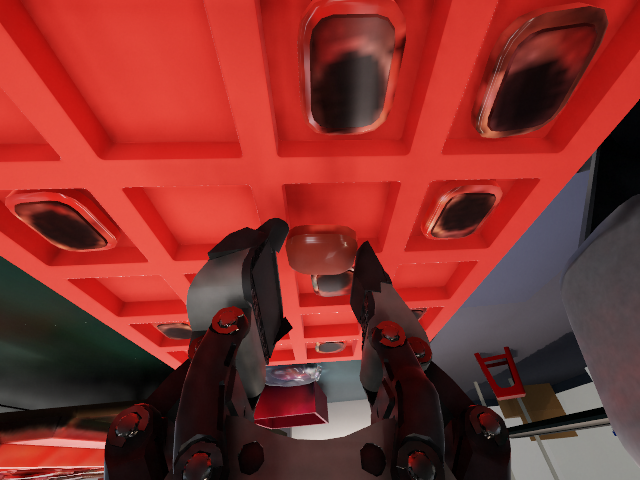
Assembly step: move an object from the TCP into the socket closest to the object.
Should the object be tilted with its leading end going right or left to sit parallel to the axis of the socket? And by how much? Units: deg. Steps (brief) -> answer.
Leading end at (321, 243)
10 mm back along its center line: (321, 261)
If it were straight, that would be at (322, 260)
The difference has a component of 1.9 px left
At about 2.12 px/mm, that's 1.9 / 2.12 = 0.9 mm
Its tail end leans asin(0.9 / 10) = 5° that way, so its leading end points right
Answer: Left, 5 deg
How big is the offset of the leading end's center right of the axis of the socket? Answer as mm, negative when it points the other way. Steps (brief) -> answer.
Leading end at (321, 243), socket at (339, 224)
Gap along the axis ≈ 7.6 mm
Pushed straight in, it lands at (320, 231)
Its miss has a component of 20.5 px left
Scale that way ≈ 1.99 px/mm
Offset = 20.5 / 1.99 = 10.3 mm
Answer: -10.3
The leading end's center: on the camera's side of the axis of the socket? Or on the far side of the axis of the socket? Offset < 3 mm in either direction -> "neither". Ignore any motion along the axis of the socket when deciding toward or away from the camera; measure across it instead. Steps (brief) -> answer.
Leading end at (321, 243), socket at (339, 224)
Gap along the axis ≈ 7.6 mm
Pushed straight in, it lands at (320, 231)
Its miss has a component of 5.1 px away from the camera
Scale that way ≈ 1.32 px/mm
Offset = 5.1 / 1.32 = 3.9 mm
Answer: Far side
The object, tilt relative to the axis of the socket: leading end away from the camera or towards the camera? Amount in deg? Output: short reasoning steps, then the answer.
Leading end at (321, 243)
10 mm back along its center line: (321, 261)
If it were straight, that would be at (322, 260)
The difference has a component of 1.7 px away from the camera
At about 1.22 px/mm, that's 1.7 / 1.22 = 1.4 mm
Its tail end leans asin(1.4 / 10) = 8° that way, so its leading end points towards the camera
Answer: Towards, 8 deg
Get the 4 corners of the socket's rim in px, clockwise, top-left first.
(281, 184), (404, 179), (382, 253), (291, 258)
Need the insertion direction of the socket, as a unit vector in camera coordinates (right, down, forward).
[-0.07, -0.77, 0.63]
